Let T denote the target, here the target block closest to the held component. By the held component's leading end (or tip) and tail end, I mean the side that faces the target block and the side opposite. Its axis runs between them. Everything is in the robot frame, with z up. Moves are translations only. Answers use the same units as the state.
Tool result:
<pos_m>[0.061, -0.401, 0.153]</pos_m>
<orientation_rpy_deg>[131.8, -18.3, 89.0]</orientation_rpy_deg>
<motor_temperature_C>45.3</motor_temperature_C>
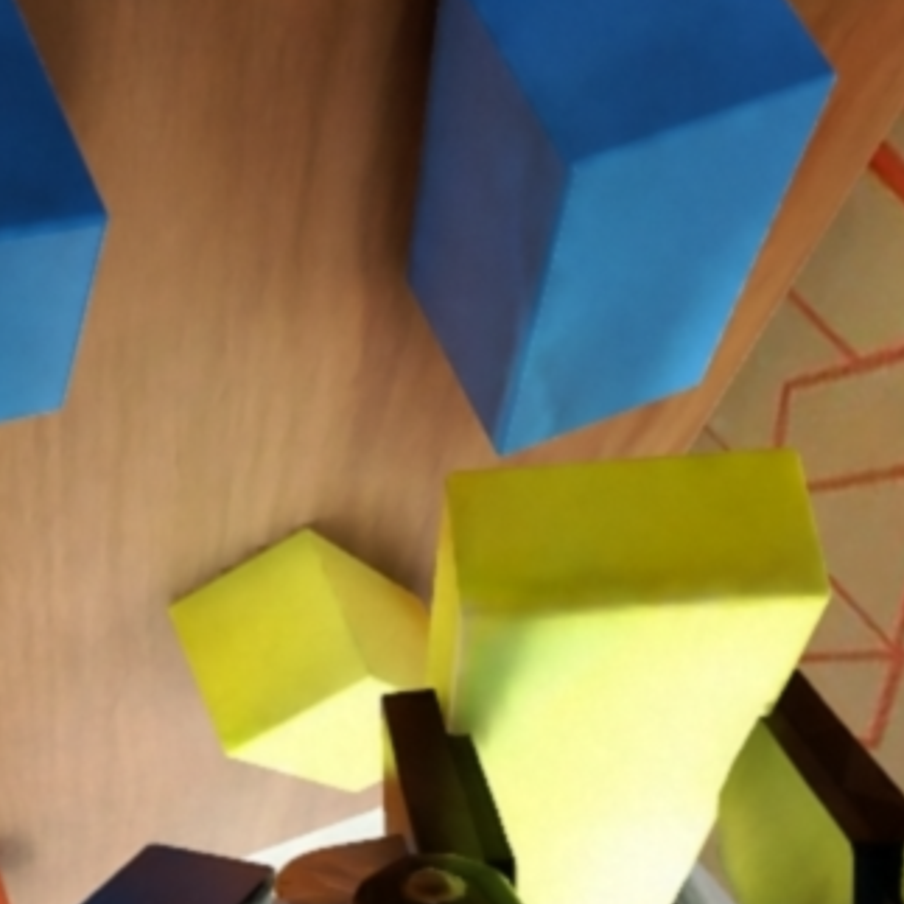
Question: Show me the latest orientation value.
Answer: [131.8, -18.3, 89.0]
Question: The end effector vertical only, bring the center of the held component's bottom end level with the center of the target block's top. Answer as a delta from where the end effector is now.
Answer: [0.000, 0.000, -0.036]
